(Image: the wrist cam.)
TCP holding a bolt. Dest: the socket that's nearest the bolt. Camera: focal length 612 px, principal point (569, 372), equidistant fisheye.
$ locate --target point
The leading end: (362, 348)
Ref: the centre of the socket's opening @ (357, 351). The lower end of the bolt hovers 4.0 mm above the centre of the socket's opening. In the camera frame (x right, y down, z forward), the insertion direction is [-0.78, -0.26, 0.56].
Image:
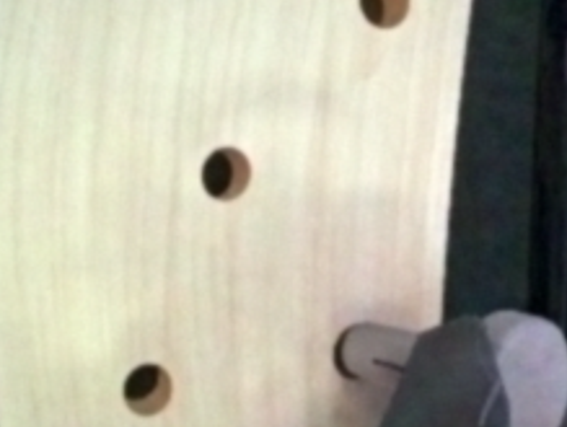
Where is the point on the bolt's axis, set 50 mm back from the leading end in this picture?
(513, 391)
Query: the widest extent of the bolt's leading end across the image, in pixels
54 px
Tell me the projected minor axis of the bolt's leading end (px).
40 px
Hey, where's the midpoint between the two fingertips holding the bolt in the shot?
(514, 345)
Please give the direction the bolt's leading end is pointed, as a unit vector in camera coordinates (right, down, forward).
[-0.85, -0.21, 0.48]
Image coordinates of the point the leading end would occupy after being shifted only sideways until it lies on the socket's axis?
(365, 355)
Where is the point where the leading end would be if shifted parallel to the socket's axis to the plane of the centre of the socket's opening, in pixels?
(354, 344)
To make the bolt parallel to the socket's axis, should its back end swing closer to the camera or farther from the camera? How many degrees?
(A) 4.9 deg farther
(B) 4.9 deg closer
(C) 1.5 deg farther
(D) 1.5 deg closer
B
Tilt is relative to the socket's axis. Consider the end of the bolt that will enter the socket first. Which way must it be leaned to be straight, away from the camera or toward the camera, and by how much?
Away from the camera, 4.9°
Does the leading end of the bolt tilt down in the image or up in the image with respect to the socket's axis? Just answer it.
down
